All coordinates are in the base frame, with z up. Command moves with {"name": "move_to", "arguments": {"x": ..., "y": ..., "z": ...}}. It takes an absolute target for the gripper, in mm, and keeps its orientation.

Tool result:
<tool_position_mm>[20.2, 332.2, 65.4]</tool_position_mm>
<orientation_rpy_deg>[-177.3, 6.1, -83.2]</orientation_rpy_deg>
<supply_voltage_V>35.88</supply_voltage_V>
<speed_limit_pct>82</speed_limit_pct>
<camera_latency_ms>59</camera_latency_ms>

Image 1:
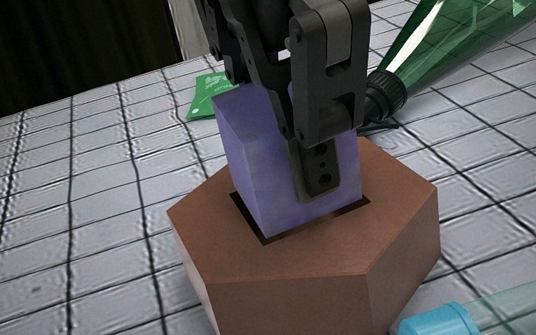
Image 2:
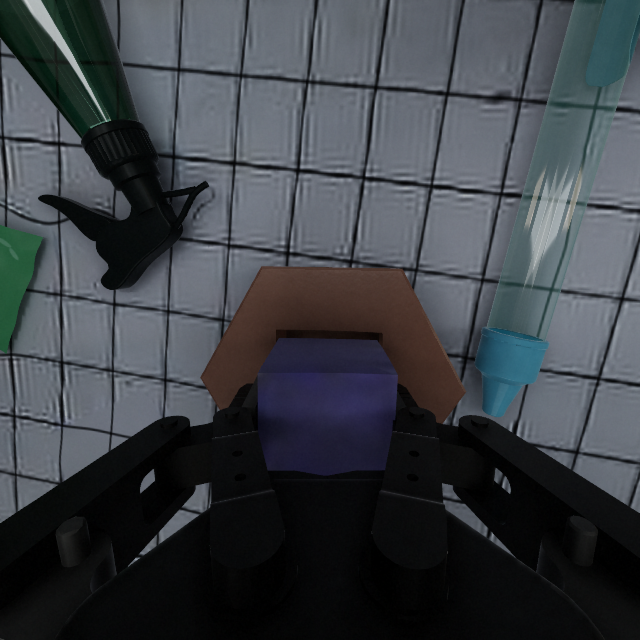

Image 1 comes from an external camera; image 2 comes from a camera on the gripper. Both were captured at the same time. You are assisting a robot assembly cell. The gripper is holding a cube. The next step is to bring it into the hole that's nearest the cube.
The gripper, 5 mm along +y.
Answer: {"name": "move_to", "arguments": {"x": 20.2, "y": 337.2, "z": 65.4}}
